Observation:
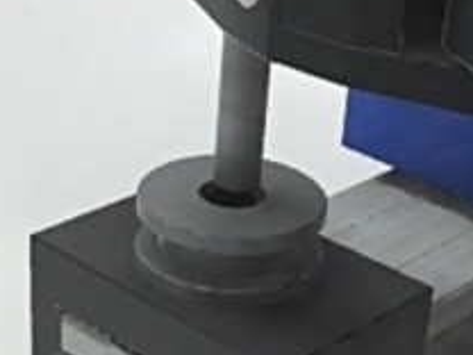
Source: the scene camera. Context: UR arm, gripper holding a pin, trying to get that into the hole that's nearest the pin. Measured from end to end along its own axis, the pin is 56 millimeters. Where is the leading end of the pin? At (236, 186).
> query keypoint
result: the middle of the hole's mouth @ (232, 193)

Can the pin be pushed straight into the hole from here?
Yes. It's lined up and straight, so guide it straight in.
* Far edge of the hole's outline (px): (233, 180)
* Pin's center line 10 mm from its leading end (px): (242, 112)
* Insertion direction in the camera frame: [-0.05, 0.87, 0.49]
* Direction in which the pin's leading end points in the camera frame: [-0.06, 0.87, 0.49]
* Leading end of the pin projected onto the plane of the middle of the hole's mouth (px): (235, 194)
